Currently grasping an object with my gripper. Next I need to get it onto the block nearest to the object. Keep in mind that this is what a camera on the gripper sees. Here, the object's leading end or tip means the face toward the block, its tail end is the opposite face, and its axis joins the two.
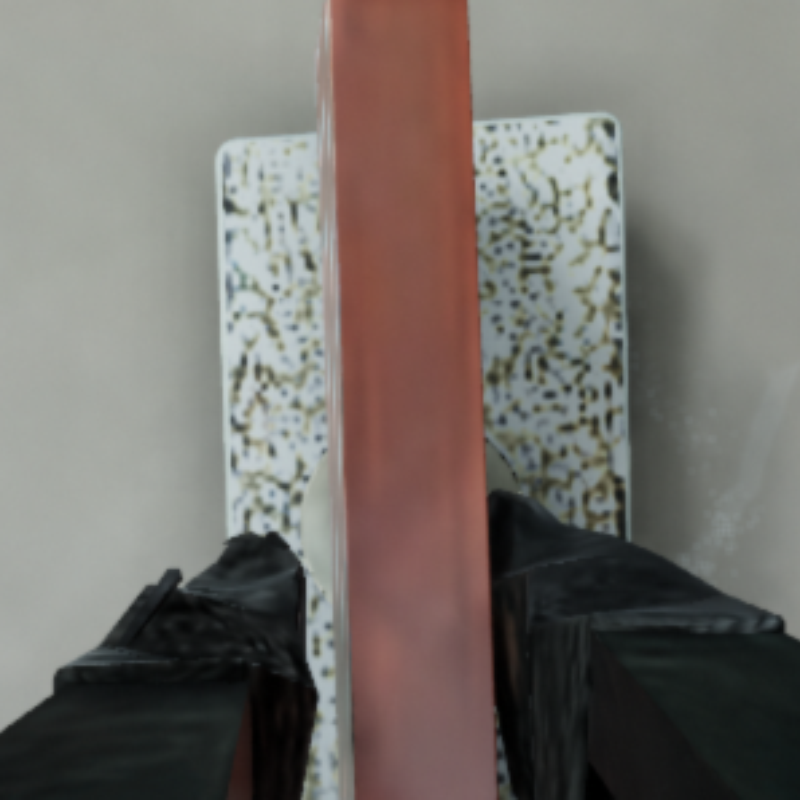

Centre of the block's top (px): [426, 511]
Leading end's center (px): [389, 512]
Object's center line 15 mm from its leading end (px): [404, 515]
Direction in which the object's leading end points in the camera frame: [0.00, 0.08, 1.00]
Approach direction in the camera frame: [-0.01, 0.09, 1.00]
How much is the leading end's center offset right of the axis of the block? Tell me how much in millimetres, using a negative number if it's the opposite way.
-5
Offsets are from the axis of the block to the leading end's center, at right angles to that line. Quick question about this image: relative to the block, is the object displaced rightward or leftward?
It's displaced leftward.
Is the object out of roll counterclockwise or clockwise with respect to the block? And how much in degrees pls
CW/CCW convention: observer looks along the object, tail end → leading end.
1 deg counterclockwise
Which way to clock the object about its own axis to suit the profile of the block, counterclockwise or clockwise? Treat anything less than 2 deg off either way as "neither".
neither
